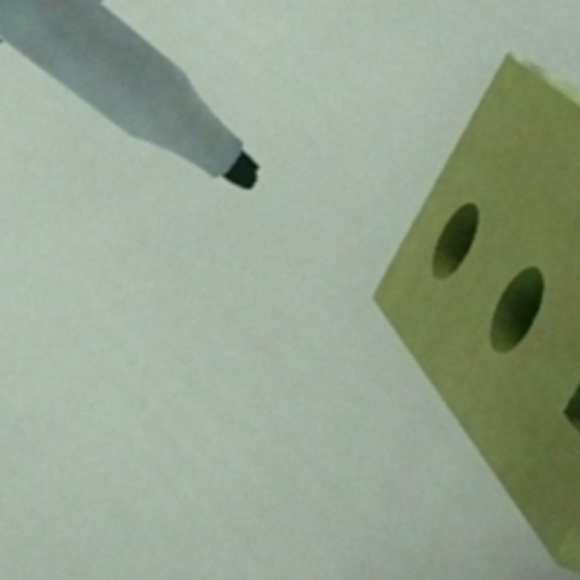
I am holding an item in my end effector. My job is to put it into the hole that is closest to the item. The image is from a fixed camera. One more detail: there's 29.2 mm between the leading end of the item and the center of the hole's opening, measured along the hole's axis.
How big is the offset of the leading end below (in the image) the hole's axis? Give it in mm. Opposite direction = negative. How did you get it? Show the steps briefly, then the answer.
Leading end at (259,185), hole at (516,309)
Gap along the axis ≈ 29.2 mm
Pushed straight in, it lands at (515,305)
Its miss has a component of 3.2 px toward the top of the picture
Scale that way ≈ 10.14 px/mm
Offset = 3.2 / 10.14 = 0.3 mm
Final answer: -0.3
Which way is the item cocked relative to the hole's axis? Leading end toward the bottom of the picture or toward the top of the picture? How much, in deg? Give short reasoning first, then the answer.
Leading end at (259,185)
20 mm back along its center line: (95,55)
If it were straight, that would be at (70,95)
The difference has a component of 46.8 px toward the top of the picture
At about 10.92 px/mm, that's 46.8 / 10.92 = 4.3 mm
Its back end leans asin(4.3 / 20) = 12° that way, so its leading end points toward the bottom of the picture
Final answer: Down, 12°
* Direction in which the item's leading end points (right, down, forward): [0.75, 0.60, 0.27]
